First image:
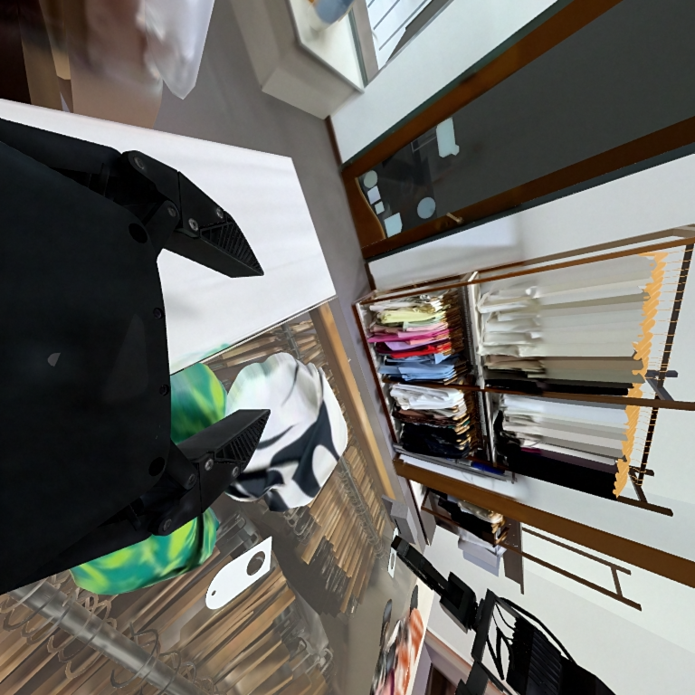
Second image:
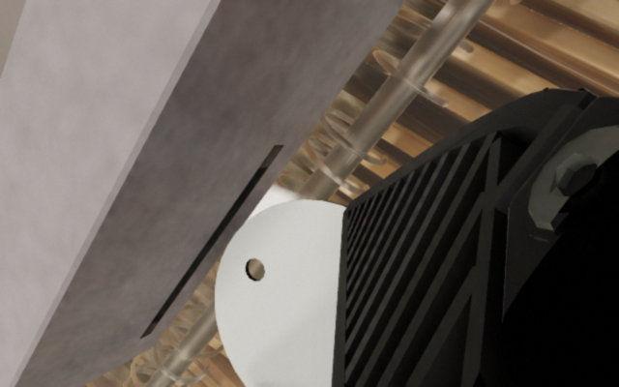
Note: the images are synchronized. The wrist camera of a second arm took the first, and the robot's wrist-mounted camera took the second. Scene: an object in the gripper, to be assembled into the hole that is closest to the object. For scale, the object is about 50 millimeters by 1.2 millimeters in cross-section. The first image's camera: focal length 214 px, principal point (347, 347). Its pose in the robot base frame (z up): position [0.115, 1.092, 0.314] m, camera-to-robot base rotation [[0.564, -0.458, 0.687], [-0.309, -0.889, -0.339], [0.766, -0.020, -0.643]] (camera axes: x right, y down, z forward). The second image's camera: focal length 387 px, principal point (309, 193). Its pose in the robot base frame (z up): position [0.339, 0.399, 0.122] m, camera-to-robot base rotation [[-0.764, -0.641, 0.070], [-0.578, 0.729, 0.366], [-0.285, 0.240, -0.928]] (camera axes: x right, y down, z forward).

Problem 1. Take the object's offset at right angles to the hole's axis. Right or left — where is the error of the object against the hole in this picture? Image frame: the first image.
Left

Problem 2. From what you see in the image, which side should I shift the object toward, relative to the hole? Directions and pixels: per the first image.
The right

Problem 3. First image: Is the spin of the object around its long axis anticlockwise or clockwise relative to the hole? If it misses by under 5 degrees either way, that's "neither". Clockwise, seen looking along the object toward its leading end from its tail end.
neither

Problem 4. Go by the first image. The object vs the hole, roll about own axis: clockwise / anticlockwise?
clockwise

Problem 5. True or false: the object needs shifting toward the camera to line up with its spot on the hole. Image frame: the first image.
True

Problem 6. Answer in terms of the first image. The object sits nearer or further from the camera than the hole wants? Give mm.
Further, 5.3 mm.

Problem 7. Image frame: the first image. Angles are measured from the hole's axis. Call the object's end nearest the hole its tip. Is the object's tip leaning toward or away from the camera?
It's leaning toward the camera.

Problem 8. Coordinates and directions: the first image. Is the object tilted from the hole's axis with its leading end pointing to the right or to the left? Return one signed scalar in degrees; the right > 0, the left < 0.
-2
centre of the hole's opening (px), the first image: (397, 526)
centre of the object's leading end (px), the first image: (396, 528)
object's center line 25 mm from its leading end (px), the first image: (395, 540)
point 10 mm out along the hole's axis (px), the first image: (397, 530)
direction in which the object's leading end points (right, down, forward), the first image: [0.35, -0.56, 0.75]
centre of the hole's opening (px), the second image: (203, 253)
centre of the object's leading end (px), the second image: (229, 244)
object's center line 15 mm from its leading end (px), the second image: (277, 287)
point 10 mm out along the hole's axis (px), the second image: (230, 286)
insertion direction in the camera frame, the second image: [-0.68, -0.68, 0.27]
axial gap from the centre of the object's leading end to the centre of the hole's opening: 2.4 mm
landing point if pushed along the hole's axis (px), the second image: (222, 237)
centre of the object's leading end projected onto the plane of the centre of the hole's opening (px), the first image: (397, 527)

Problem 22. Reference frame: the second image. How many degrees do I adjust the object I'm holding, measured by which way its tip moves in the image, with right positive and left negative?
6°

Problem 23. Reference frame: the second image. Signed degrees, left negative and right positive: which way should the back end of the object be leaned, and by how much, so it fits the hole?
-6°
